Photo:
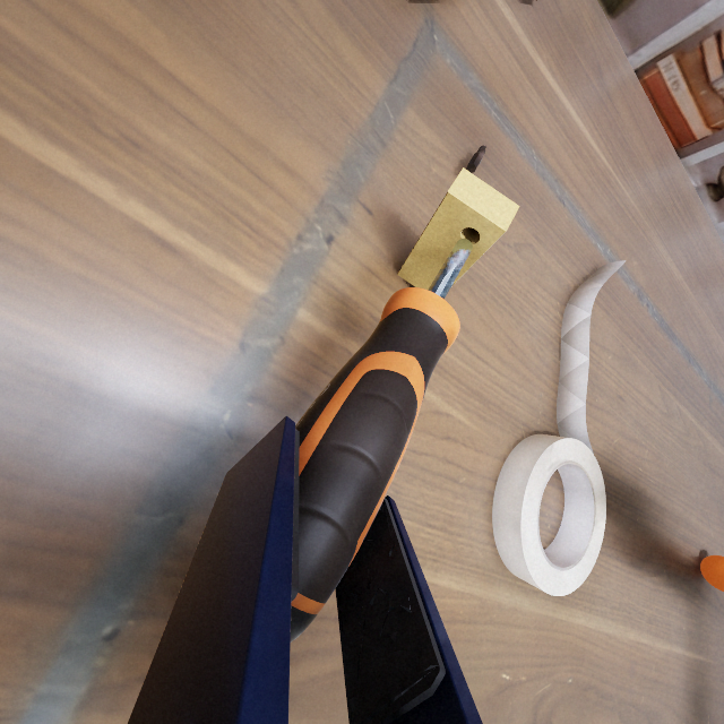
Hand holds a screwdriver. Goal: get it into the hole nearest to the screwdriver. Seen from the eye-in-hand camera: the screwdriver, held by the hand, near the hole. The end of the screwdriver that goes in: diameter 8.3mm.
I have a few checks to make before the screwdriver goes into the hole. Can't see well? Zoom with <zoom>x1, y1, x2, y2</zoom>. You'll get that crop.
<zoom>410, 190, 530, 310</zoom>
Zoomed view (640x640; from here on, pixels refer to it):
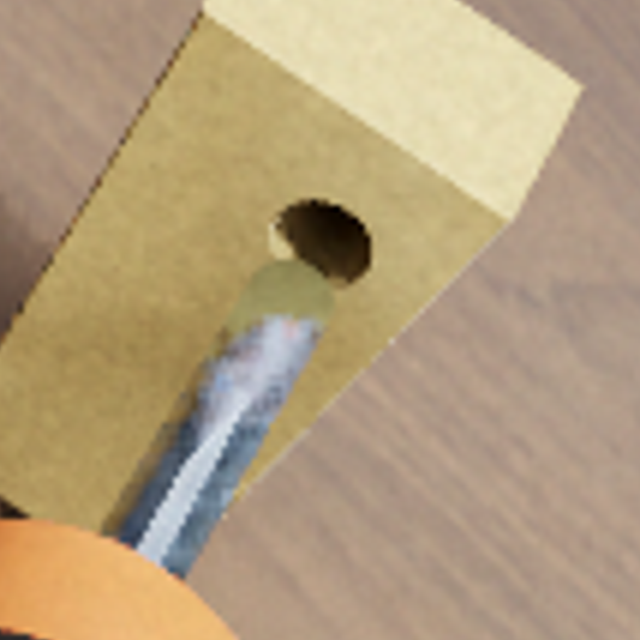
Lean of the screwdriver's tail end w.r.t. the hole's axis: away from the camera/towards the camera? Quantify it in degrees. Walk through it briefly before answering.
If it were straight, the screwdriver would be seen about 46° from end-on
It's seen about 39° from end-on
Its tail end leans 46 - 39 = 7° towards the camera, so its leading end points away from the camera
So: Towards, 7°
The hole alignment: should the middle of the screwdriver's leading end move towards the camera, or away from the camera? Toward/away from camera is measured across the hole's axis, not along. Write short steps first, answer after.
Leading end at (290, 298), hole at (320, 245)
Gap along the axis ≈ 5.2 mm
Pushed straight in, it lands at (312, 260)
Its miss has a component of 17.2 px away from the camera
Scale that way ≈ 8.58 px/mm
Offset = 17.2 / 8.58 = 2.0 mm
So: Towards
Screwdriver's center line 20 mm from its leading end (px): (210, 436)
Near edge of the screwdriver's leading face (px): (310, 264)
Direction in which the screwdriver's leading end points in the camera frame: [0.49, -0.75, 0.44]
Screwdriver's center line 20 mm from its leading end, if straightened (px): (201, 452)
